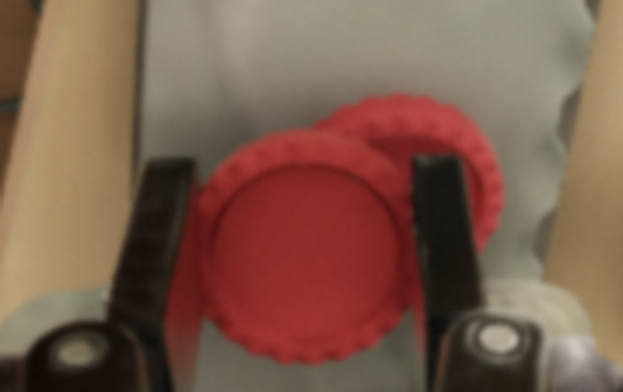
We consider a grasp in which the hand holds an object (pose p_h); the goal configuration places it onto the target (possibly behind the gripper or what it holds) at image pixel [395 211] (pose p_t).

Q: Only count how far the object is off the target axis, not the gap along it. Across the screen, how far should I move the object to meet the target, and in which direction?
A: 12.7 mm to the right
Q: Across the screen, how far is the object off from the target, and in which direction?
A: 12.7 mm to the left
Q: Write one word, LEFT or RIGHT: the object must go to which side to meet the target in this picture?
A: RIGHT
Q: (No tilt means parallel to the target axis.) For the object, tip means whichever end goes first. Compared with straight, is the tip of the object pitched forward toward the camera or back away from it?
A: The tip is pitched back away from the camera.
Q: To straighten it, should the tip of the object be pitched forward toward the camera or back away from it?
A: The tip should be pitched forward toward the camera.
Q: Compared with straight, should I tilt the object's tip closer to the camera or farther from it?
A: Closer to the camera.
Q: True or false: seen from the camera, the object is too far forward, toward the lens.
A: True
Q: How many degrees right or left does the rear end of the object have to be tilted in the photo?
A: 5° right.
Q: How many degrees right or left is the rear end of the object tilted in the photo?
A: 5° left.
